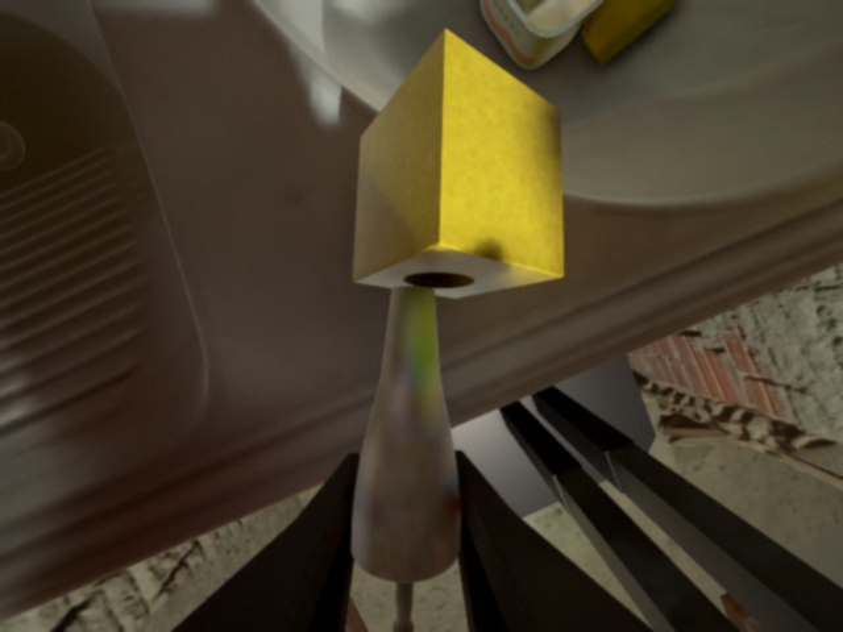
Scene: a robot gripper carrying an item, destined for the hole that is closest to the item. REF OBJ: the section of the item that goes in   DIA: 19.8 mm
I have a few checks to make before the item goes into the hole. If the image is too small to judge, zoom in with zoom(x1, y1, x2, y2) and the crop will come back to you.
zoom(270, 160, 670, 560)
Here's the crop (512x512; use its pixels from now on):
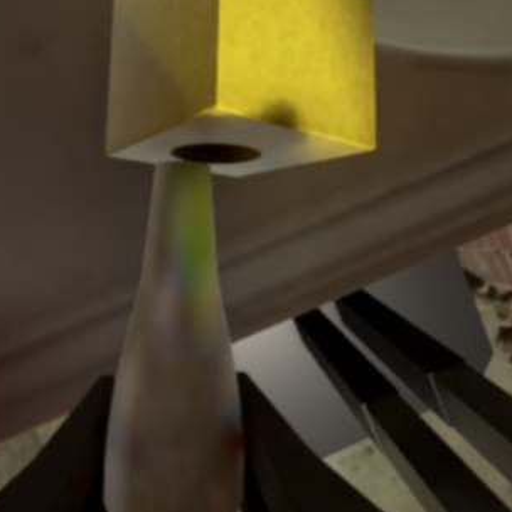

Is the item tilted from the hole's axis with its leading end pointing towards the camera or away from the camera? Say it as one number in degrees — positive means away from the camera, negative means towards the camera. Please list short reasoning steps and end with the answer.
Leading end at (183, 164)
50 mm back along its center line: (176, 397)
If it were straight, that would be at (174, 406)
The difference has a component of 7.7 px away from the camera
At about 1.69 px/mm, that's 7.7 / 1.69 = 4.6 mm
Its rear end leans asin(4.6 / 50) = 5° that way, so its leading end points towards the camera
Answer: -5

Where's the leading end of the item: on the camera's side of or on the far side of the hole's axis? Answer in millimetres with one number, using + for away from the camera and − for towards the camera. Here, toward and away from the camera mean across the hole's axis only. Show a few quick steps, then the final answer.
Leading end at (183, 164), hole at (215, 154)
Gap along the axis ≈ 3.3 mm
Pushed straight in, it lands at (183, 149)
Its miss has a component of 4.4 px towards the camera
Scale that way ≈ 1.03 px/mm
Offset = 4.4 / 1.03 = 4.3 mm
Answer: -4.3
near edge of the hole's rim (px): (218, 143)
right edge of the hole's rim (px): (261, 156)
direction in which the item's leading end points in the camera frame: [0.03, -1.00, 0.03]
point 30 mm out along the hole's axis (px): (212, 288)
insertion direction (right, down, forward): [0.03, -0.99, 0.12]
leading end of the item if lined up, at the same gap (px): (215, 168)
